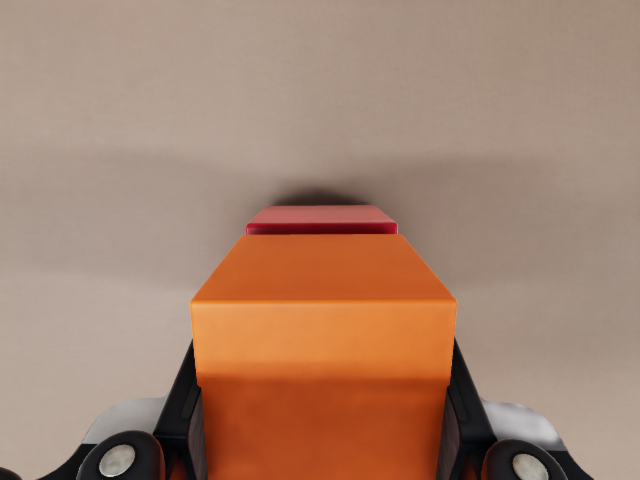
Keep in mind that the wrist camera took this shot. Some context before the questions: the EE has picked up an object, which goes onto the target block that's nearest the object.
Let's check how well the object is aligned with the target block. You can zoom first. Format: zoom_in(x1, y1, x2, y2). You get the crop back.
zoom_in(160, 120, 520, 480)
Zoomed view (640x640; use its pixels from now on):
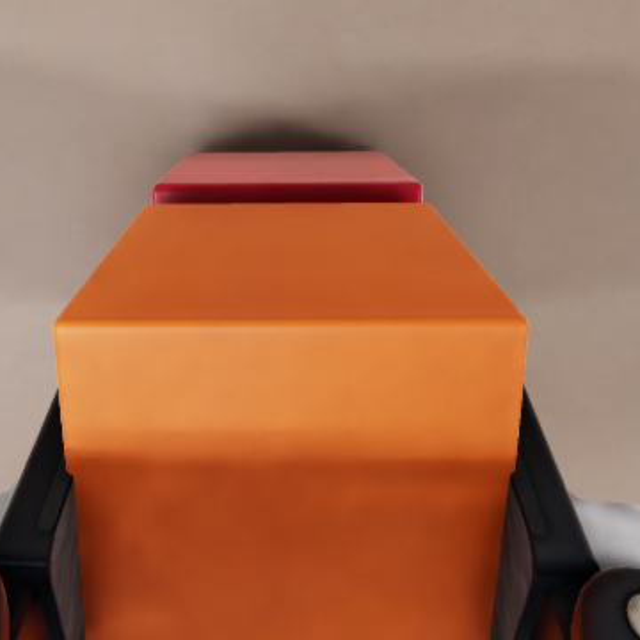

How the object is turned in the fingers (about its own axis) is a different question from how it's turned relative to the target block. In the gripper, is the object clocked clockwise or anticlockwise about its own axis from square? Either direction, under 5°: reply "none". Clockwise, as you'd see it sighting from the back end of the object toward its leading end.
none

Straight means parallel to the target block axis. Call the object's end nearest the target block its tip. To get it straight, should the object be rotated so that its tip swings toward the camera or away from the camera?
Away from the camera

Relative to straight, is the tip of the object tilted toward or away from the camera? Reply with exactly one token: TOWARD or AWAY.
TOWARD

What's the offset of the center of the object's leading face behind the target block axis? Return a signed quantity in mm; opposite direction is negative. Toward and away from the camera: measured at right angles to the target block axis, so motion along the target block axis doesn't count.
3
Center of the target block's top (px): (288, 313)
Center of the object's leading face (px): (288, 334)
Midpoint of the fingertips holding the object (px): (290, 360)
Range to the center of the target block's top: 12.7 cm
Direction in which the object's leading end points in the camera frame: [0.00, -0.26, 0.97]
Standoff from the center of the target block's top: 3 mm
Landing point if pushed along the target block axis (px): (287, 329)
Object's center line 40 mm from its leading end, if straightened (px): (292, 457)
